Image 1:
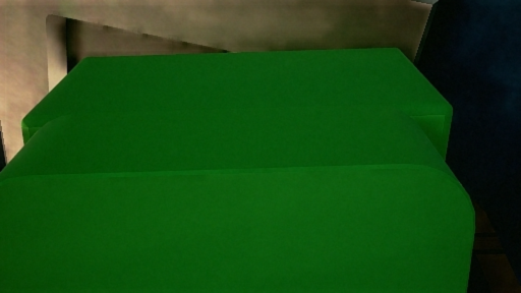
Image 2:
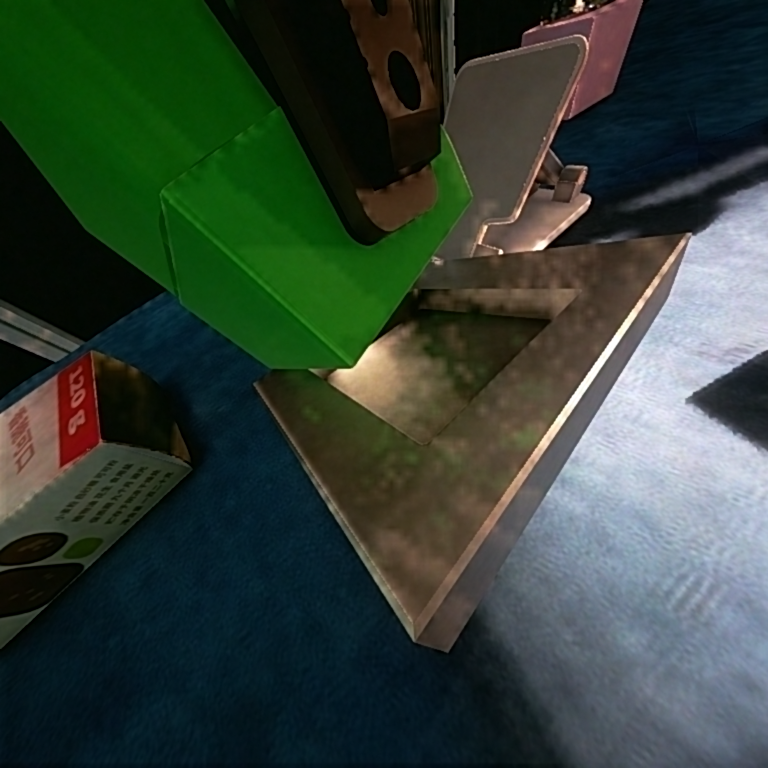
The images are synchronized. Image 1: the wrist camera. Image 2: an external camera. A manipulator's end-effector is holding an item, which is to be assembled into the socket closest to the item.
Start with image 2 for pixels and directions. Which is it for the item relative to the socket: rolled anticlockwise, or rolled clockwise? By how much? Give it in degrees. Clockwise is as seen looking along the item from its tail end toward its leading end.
10.3° anticlockwise
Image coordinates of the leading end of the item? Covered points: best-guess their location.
[354, 300]
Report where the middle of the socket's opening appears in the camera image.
[417, 334]
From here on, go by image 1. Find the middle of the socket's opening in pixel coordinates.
[174, 152]
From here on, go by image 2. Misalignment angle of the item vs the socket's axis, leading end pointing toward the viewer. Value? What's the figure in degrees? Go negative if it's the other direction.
-0.3
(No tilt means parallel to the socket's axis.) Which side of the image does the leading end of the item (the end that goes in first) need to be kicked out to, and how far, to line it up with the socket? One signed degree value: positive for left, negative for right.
16.8°
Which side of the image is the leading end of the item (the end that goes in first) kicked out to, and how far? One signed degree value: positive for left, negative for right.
-16.8°
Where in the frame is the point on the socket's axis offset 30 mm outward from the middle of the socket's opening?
[386, 237]
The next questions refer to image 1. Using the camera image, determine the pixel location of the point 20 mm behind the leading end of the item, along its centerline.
[237, 234]
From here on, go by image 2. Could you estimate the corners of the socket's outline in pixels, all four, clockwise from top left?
[303, 365], [410, 288], [583, 288], [435, 455]
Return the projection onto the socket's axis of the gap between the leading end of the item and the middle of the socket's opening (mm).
15
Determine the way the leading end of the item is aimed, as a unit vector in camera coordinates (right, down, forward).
[0.61, 0.59, 0.53]
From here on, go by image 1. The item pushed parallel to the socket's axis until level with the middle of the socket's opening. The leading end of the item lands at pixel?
[252, 147]
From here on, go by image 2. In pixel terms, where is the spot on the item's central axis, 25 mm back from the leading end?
[296, 234]
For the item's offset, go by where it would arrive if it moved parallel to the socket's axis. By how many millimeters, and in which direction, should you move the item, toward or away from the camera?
13 mm toward the camera
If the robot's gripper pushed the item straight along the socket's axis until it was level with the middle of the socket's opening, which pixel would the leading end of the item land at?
[370, 336]
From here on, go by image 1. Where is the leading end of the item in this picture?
[239, 187]
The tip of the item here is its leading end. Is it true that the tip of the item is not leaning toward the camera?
Yes
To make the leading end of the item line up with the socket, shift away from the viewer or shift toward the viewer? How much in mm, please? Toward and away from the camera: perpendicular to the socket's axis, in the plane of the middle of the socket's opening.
11 mm away
